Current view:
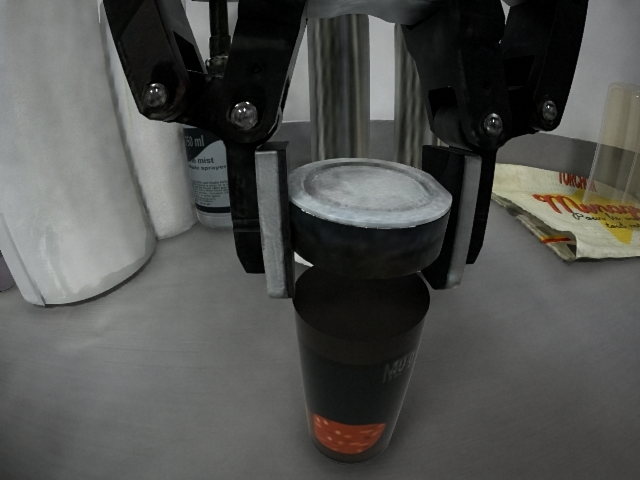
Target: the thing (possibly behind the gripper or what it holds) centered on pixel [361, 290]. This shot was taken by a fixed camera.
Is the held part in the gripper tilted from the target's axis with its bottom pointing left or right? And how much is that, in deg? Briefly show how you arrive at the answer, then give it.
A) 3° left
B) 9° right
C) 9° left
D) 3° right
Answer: Bottom at (364, 229)
10 mm back along its center line: (368, 193)
If it were straight, that would be at (365, 192)
The difference has a component of 2.2 px right
At about 4.12 px/mm, that's 2.2 / 4.12 = 0.5 mm
Its upper end leans asin(0.5 / 10) = 3° that way, so its bottom points left
Answer: A

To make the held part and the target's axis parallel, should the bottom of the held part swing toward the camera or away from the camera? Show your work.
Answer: If it were straight, the held part would be seen about 64° from end-on
It's seen about 60° from end-on
Its upper end leans 64 - 60 = 4° toward the camera, so its bottom points away from the camera
Answer: toward
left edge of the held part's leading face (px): (287, 222)
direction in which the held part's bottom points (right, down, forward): [-0.01, 0.85, 0.53]
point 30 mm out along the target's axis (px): (365, 191)
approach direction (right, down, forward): [0.03, 0.88, 0.48]
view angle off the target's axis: 52°
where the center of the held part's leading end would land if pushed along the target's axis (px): (361, 290)
